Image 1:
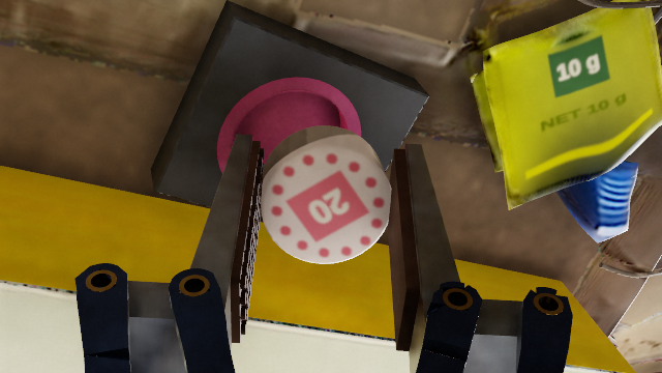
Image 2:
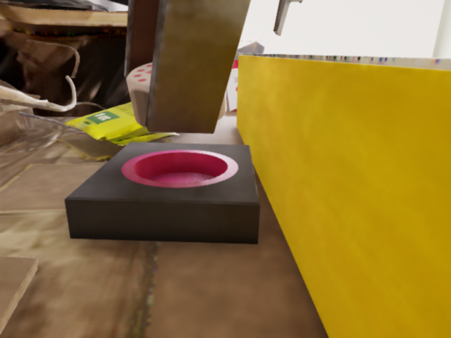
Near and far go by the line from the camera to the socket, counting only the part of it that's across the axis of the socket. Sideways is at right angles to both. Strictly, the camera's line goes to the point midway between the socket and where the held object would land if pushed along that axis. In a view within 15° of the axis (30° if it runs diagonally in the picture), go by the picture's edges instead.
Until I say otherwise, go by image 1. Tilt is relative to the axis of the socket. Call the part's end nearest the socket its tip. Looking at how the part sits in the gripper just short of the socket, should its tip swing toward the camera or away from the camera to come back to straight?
Its tip should swing 12.5° toward the camera.
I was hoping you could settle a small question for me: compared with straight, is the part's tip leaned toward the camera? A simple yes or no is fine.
No
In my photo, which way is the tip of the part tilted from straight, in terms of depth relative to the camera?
Away from the camera
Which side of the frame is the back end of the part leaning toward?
Left
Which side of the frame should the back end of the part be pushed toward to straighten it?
Right
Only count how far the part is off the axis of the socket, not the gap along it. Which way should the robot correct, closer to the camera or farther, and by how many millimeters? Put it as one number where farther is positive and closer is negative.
-3.7 mm
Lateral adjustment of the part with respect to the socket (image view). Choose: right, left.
Left
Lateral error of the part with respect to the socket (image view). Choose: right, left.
Right
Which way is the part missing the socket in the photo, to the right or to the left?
It's missing it to the right.
